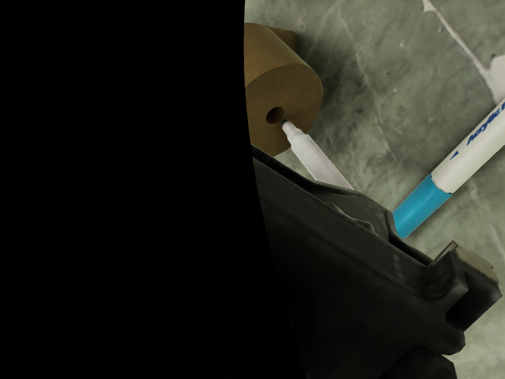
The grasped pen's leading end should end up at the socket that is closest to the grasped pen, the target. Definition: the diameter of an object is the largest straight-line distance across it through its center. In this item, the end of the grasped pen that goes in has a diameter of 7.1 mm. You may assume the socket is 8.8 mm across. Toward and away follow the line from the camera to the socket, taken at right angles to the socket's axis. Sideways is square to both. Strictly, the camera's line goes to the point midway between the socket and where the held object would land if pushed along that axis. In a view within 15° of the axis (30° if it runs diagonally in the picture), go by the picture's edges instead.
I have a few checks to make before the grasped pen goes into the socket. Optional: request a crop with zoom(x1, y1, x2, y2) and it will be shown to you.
zoom(240, 70, 340, 170)
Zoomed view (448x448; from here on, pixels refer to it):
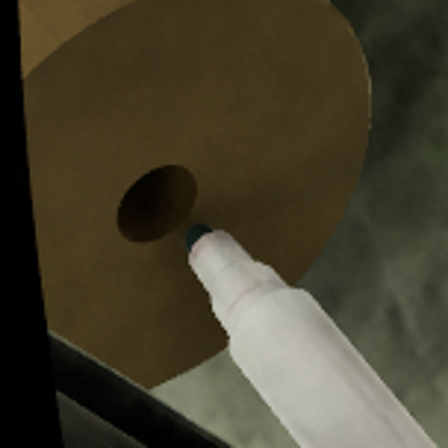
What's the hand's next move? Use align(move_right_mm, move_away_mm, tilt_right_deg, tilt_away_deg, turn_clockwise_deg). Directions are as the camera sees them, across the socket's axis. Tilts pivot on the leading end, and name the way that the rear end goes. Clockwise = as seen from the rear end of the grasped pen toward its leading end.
align(-1.0, -5.7, 2, 2, 0)
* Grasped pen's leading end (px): (193, 229)
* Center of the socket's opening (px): (157, 204)
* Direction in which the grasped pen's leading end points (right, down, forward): [-0.43, -0.65, 0.62]
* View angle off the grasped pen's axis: 47 degrees
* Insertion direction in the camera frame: [-0.48, -0.64, 0.60]
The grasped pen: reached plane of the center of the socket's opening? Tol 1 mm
Yes
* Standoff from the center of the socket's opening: 0.5 mm
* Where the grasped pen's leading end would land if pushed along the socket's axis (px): (190, 226)
